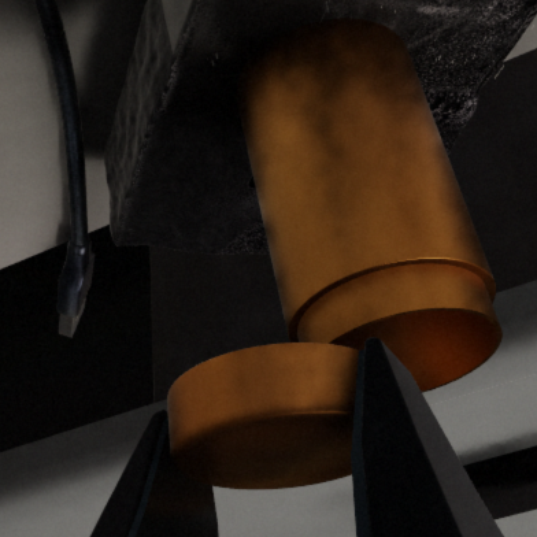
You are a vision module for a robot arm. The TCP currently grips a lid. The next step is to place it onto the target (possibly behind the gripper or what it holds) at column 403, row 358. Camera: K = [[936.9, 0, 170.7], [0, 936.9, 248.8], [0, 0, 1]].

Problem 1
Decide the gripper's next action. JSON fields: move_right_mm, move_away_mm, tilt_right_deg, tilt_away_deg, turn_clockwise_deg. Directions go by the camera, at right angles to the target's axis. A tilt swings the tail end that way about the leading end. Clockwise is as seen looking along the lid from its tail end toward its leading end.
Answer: {"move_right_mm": 19.9, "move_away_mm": 5.6, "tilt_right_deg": 4, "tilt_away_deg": -1, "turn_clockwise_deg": 0}
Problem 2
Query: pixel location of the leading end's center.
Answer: (276, 390)
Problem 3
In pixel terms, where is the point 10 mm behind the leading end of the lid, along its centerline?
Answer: (284, 454)
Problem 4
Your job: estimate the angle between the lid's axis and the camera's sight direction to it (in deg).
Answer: 67
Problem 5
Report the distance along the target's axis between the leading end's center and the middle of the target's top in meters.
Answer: 0.0032 m
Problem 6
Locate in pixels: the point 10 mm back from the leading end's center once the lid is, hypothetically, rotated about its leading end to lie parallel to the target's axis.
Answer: (289, 452)
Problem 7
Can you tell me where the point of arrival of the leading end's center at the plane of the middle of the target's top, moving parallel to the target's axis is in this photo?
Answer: (272, 371)
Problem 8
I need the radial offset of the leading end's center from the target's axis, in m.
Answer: 0.0207
